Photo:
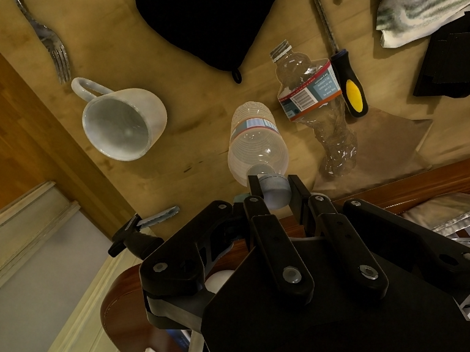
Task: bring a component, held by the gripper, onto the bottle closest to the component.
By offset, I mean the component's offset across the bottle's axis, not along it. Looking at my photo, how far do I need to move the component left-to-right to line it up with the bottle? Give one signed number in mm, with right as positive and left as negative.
-7.2 mm
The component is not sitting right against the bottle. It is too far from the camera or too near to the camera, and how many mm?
Too near to the camera, by 7.6 mm.
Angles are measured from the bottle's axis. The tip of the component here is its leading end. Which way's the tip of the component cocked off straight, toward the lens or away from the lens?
Toward
